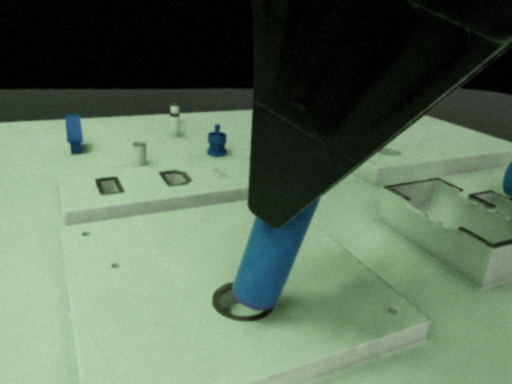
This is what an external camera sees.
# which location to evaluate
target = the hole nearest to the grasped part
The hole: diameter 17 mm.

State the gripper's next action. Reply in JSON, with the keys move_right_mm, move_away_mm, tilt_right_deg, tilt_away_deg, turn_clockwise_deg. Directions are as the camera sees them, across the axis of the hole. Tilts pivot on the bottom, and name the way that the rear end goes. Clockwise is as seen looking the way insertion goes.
{"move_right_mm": -3.6, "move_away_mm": 4.1, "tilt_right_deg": -12, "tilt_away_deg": 6, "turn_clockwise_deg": 0}
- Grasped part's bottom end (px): (255, 293)
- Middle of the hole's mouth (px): (244, 300)
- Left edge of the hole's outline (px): (219, 298)
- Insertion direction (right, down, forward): [-0.06, 0.92, 0.40]
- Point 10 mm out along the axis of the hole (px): (245, 276)
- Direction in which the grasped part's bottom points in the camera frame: [-0.27, 0.84, 0.47]
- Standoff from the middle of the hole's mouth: 6 mm
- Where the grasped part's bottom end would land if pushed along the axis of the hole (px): (254, 308)
